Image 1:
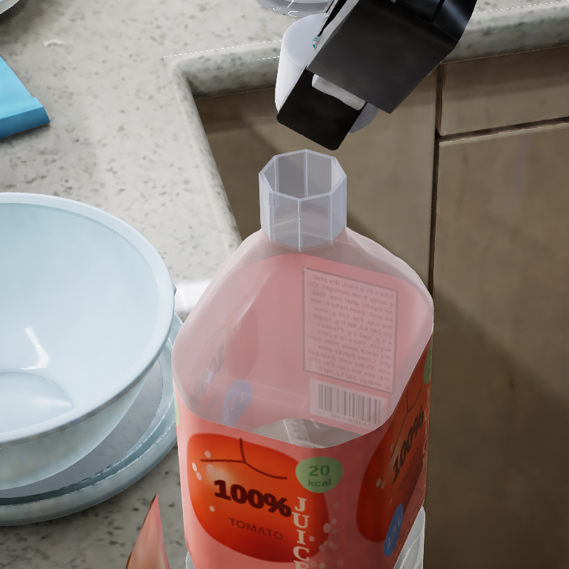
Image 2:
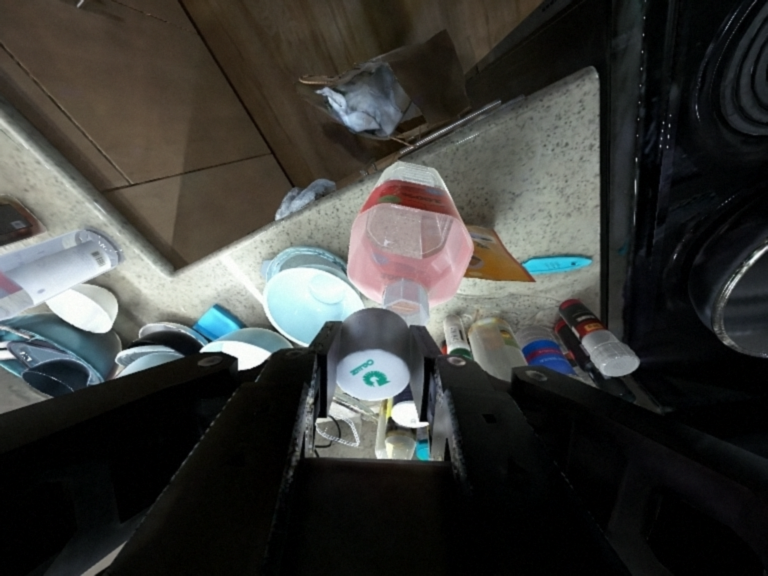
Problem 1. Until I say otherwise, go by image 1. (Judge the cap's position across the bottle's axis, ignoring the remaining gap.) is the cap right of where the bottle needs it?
yes
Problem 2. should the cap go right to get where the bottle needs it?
no
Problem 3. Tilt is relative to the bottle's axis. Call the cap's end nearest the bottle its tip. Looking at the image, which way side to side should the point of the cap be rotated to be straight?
Right
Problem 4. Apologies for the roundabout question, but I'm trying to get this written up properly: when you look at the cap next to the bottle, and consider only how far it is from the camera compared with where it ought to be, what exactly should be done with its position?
Move it closer to the camera
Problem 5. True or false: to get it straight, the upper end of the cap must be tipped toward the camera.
False
